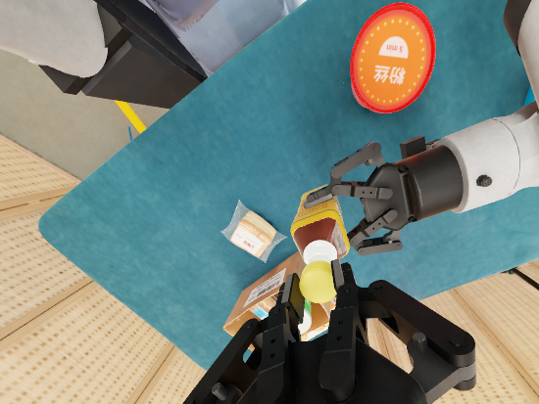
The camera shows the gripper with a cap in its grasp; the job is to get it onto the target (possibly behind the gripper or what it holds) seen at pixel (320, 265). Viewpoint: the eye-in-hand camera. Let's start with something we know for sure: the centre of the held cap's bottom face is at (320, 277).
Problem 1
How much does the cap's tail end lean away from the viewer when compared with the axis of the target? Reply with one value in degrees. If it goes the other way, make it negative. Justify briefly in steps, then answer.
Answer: Leading end at (320, 277)
10 mm back along its center line: (319, 282)
If it were straight, that would be at (319, 284)
The difference has a component of 1.5 px toward the viewer
At about 1.02 px/mm, that's 1.5 / 1.02 = 1.5 mm
Its tail end leans asin(1.5 / 10) = 9° that way, so its leading end points away from the viewer
Answer: -9
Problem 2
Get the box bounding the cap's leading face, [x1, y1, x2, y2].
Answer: [301, 260, 338, 293]
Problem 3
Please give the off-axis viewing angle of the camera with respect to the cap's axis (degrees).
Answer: 25 deg
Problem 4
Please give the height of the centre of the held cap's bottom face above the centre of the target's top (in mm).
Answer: 17.3 mm
